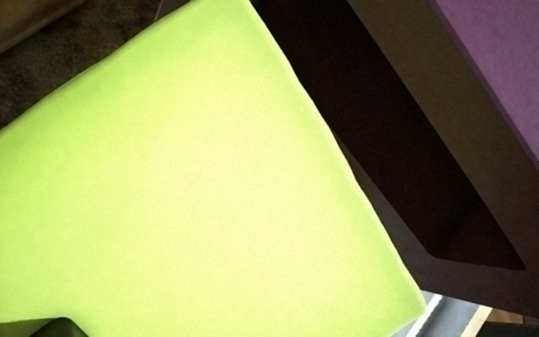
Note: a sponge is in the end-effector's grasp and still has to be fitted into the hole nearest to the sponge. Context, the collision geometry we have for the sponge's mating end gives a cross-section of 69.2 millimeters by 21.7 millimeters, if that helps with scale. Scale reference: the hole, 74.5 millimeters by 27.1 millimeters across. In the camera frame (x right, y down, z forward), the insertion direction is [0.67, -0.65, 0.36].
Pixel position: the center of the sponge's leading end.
(329, 150)
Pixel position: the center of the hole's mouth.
(380, 134)
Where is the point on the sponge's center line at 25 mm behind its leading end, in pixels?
(220, 224)
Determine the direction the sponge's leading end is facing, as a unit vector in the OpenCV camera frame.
[0.83, -0.56, 0.05]
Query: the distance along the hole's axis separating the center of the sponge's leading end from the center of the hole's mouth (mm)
11
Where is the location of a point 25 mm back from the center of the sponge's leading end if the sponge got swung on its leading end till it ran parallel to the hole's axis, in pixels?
(238, 244)
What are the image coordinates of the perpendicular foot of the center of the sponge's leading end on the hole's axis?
(347, 170)
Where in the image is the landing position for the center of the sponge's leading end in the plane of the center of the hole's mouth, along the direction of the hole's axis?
(364, 114)
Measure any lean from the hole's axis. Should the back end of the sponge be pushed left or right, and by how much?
Right, 12°
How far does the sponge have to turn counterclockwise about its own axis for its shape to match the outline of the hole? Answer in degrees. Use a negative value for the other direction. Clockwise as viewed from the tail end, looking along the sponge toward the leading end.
4
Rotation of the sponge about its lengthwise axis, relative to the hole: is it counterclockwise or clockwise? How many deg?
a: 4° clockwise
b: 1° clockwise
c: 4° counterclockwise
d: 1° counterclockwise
a
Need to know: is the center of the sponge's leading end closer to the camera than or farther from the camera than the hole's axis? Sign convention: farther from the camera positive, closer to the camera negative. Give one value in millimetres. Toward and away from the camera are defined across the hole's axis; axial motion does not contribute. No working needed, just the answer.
-1
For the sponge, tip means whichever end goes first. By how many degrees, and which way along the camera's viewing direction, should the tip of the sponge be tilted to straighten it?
16° away from the camera
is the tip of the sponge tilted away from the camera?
no
